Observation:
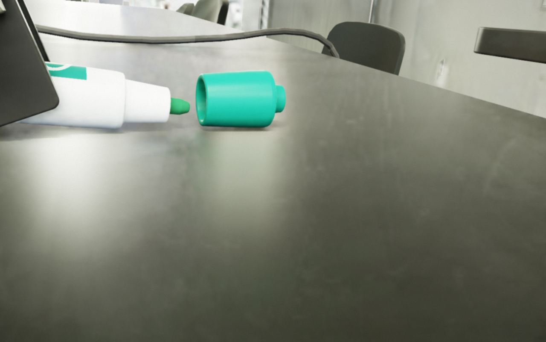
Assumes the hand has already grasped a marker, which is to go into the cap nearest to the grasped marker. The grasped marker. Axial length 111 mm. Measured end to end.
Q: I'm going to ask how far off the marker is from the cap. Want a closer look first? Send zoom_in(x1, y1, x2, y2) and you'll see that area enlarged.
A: zoom_in(20, 10, 230, 220)
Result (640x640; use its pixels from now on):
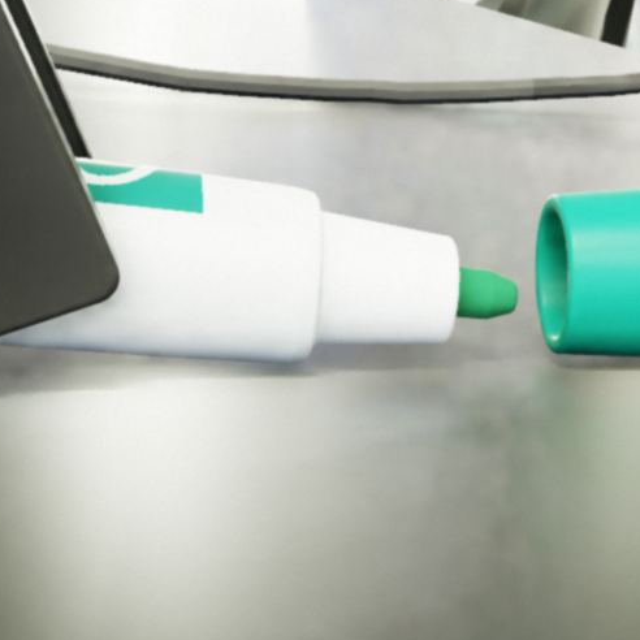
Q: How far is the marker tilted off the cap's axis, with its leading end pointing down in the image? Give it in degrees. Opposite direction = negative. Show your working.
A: Leading end at (515, 297)
30 mm back along its center line: (212, 268)
If it were straight, that would be at (211, 294)
The difference has a component of 26.1 px up in the image
At about 10.37 px/mm, that's 26.1 / 10.37 = 2.5 mm
Its tail end leans asin(2.5 / 30) = 5° that way, so its leading end points down in the image
So: 5
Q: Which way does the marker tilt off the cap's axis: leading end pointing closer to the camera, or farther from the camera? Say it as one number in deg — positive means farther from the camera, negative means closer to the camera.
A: 1
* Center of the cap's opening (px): (552, 274)
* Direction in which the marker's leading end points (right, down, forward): [0.91, 0.04, 0.41]
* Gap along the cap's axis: 4.1 mm
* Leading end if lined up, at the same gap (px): (514, 273)
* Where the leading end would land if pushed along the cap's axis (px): (552, 297)
